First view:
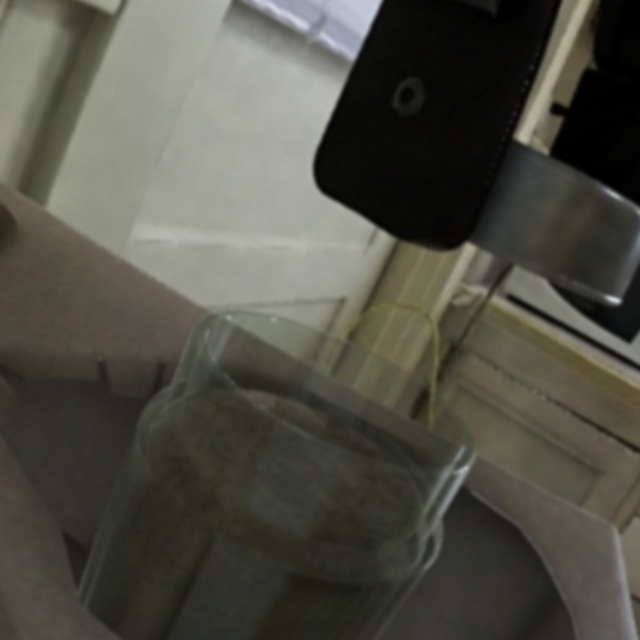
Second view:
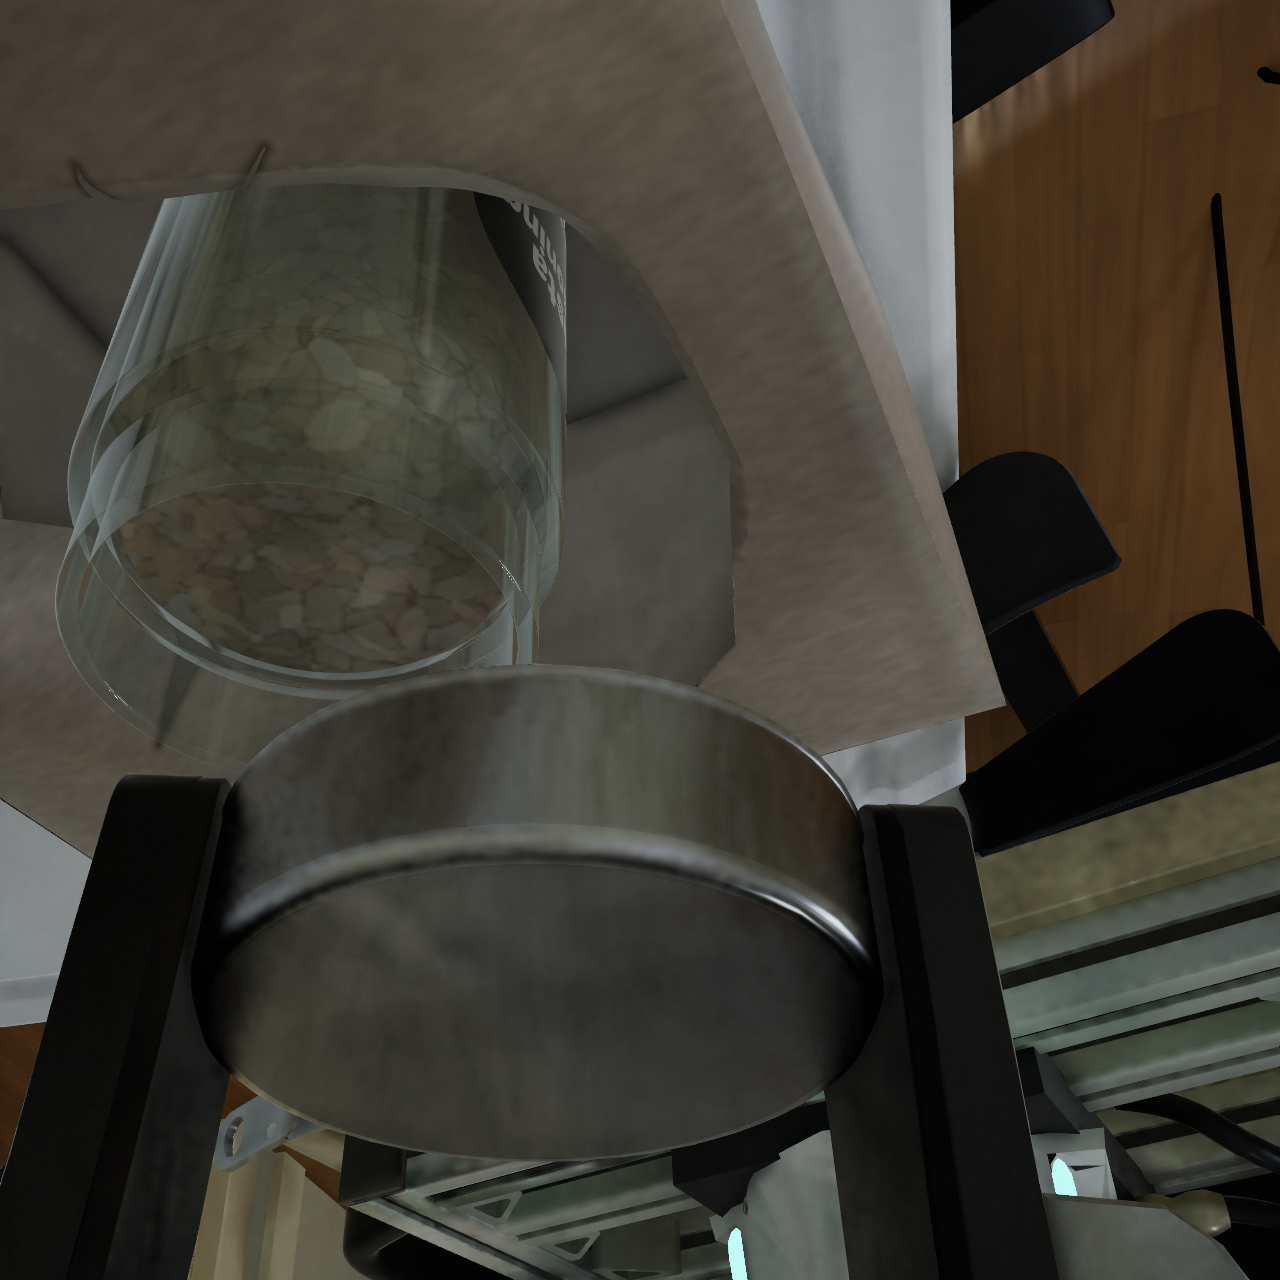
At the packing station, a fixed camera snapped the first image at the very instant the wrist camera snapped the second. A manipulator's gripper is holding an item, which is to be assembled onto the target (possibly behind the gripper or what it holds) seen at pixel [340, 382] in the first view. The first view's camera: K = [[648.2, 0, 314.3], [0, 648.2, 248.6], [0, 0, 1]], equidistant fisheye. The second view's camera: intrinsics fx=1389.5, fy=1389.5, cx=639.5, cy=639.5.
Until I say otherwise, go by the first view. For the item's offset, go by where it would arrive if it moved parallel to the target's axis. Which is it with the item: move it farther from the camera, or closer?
Move it closer to the camera, 18 mm.
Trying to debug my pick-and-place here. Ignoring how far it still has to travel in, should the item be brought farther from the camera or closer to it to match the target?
Closer
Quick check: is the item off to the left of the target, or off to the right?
It's off to the right.
